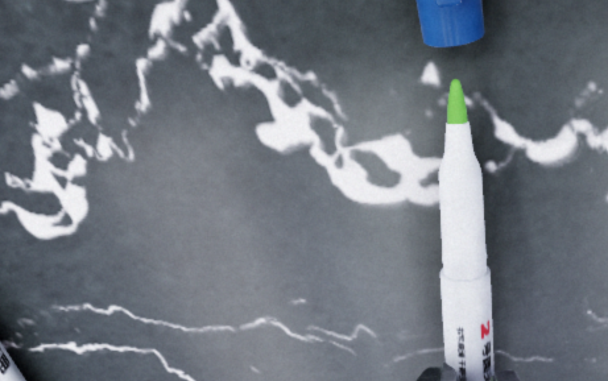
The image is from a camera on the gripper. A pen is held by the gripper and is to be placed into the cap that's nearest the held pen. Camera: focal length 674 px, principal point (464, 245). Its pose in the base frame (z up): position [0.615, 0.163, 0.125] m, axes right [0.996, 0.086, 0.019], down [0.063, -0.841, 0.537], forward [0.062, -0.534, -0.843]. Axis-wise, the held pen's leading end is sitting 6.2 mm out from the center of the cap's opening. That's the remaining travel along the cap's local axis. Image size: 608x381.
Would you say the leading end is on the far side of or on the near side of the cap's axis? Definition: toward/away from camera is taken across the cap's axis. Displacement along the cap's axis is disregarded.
Near side
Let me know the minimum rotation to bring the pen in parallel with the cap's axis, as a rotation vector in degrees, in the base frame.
[10, 2, 5]
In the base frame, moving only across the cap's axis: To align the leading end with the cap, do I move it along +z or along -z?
-z
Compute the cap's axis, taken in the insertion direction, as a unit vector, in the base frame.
[-0.21, 0.98, 0.00]
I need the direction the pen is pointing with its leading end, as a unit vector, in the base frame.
[-0.13, 0.98, -0.18]
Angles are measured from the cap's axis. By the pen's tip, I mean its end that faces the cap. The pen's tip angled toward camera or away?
away
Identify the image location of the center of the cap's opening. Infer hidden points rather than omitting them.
(454, 37)
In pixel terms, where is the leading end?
(455, 78)
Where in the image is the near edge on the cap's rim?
(455, 45)
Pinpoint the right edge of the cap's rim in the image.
(480, 33)
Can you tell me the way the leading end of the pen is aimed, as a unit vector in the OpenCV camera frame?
[-0.05, -0.92, -0.38]
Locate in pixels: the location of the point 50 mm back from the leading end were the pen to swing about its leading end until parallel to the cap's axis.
(486, 303)
